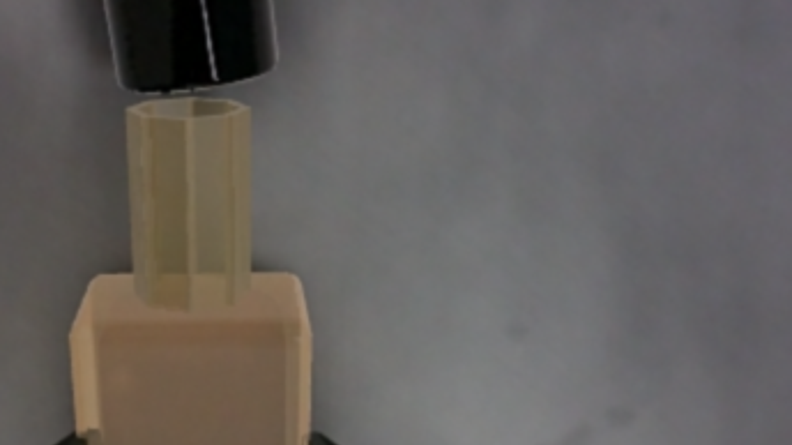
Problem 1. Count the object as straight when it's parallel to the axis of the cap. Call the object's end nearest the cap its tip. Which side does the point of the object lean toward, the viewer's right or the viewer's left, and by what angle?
The viewer's right, 7°

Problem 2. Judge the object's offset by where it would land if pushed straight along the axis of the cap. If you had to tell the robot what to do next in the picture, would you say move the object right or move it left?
I'd say move it right.
